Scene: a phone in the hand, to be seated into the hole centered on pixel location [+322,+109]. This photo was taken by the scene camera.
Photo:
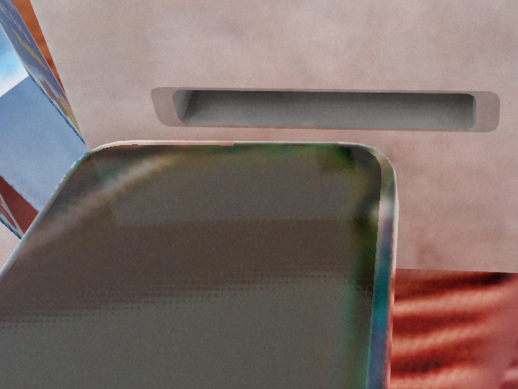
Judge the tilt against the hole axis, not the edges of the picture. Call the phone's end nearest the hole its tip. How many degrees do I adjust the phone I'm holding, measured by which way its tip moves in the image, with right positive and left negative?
-3°

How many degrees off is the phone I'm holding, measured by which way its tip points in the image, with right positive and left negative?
3°

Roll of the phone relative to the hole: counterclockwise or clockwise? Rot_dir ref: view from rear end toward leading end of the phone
Counterclockwise

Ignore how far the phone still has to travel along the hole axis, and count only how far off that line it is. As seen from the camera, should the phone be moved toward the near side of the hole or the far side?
far

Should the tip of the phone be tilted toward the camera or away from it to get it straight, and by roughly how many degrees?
Toward the camera, 3°

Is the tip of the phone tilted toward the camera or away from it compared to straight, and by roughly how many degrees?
Away from the camera, 3°
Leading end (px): (240, 153)
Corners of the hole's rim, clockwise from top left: (170, 89), (477, 93), (475, 129), (179, 124)
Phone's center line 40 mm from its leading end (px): (182, 319)
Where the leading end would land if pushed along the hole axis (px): (260, 81)
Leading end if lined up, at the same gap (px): (309, 183)
